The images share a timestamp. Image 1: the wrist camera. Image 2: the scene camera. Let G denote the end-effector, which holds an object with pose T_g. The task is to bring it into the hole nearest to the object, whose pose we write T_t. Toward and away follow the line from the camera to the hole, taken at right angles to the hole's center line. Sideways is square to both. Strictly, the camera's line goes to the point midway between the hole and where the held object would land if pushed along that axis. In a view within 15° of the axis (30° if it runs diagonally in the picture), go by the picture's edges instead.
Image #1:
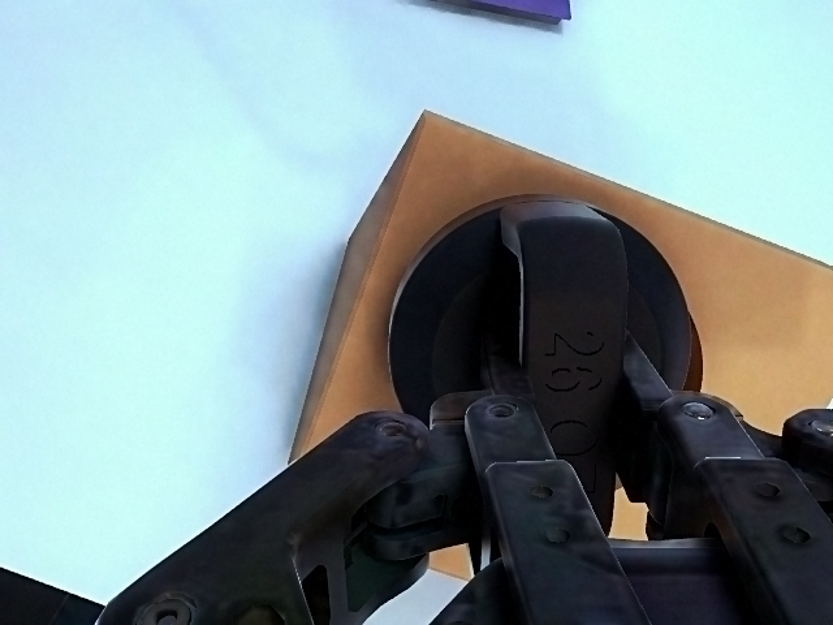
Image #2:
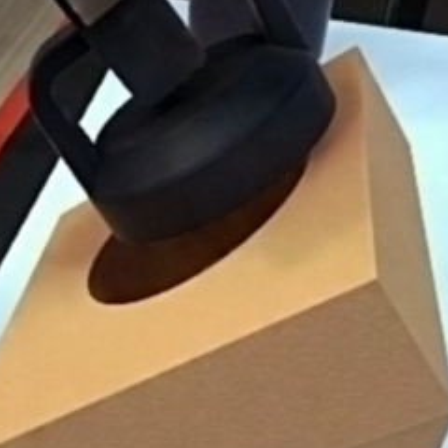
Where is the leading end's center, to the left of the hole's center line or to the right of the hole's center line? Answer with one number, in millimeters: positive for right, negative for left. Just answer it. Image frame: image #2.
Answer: 14.5

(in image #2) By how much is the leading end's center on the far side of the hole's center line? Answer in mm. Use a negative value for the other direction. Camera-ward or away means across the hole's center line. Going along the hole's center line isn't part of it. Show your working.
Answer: Image #2: leading end at (219, 161), hole at (193, 212)
Image #1: leading end at (530, 336), hole at (564, 380)
Let g be the gap along the axis, d the offset away from image #2's camera, and s the offset to the right in image #2
s ≈ 14.5 mm
In image #2 it looks 7.6 mm out along the axis: 0.94 g + 0.35 d - 0.01 s = 7.6
In image #1 it looks -3.2 mm across the axis (right is positive): -0.91 d + 0.42 s = -3.2
Solving: g = 4.4 mm, d = 10.2 mm
Answer: 10.2

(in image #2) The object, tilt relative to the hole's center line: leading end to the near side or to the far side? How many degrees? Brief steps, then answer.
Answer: If it were straight, the object would be seen about 71° from end-on
It's seen about 70° from end-on
Its tail end leans 71 - 70 = 1° to the near side, so its leading end points to the far side
Answer: 1° to the far side
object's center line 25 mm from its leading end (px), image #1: (546, 365)
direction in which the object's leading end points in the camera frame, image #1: [0.00, -0.25, 0.97]
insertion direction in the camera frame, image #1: [0.02, -0.29, 0.96]
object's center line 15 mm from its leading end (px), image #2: (193, 118)
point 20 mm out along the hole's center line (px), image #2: (154, 157)
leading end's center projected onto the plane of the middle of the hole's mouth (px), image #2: (227, 173)
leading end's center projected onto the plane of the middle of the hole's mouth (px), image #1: (528, 330)

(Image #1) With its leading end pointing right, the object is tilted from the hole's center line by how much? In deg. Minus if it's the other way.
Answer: -2
